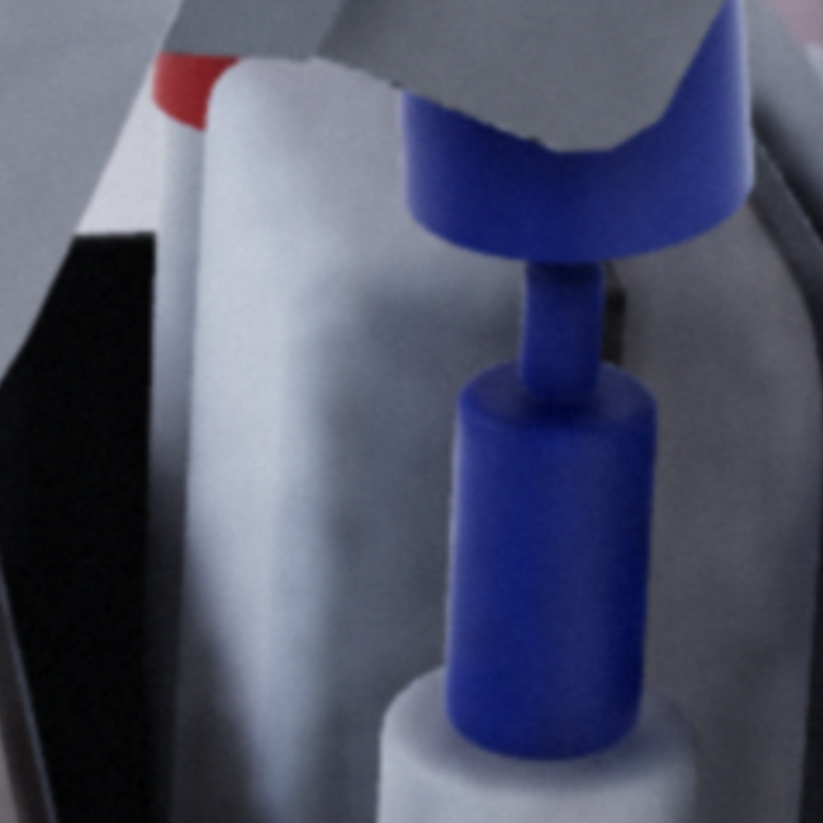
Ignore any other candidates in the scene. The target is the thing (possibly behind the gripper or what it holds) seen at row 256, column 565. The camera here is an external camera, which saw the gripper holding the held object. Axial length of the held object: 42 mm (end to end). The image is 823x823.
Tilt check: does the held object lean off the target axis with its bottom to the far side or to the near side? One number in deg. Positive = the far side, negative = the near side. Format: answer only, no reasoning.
5
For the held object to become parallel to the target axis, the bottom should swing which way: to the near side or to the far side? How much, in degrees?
5 deg to the near side
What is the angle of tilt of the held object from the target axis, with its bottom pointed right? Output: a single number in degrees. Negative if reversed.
6
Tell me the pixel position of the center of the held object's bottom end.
[577, 181]
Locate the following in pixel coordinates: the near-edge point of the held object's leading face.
[574, 262]
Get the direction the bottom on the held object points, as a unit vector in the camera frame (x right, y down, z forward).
[0.03, 0.93, 0.37]
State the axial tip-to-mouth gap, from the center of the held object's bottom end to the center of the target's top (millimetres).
4
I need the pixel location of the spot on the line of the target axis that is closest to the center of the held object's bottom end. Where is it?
[570, 183]
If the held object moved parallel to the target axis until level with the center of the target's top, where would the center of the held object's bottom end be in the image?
[573, 253]
